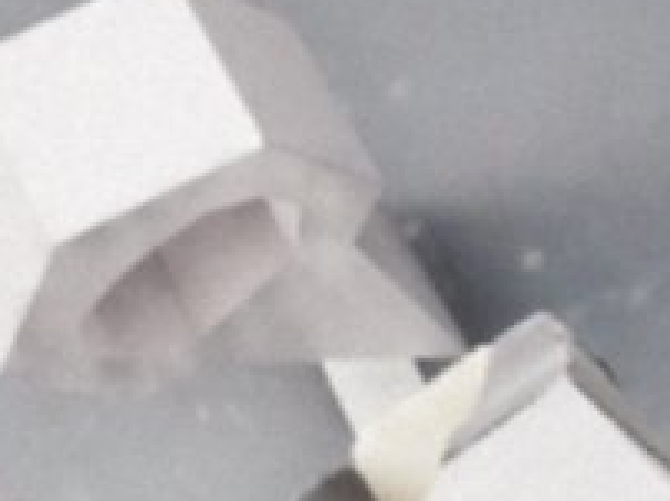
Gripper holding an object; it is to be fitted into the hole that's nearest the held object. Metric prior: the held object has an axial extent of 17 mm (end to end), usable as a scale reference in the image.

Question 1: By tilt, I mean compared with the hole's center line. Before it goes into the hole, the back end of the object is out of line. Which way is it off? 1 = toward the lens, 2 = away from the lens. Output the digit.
2
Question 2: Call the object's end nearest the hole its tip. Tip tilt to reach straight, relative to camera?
13° away from the camera.
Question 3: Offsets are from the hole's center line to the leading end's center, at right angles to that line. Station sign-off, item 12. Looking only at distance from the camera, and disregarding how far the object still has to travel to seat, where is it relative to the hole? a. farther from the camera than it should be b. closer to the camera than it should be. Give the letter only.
a
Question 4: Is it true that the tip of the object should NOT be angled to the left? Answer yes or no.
yes
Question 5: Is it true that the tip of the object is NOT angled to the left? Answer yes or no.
no
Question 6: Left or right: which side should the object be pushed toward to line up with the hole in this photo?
left
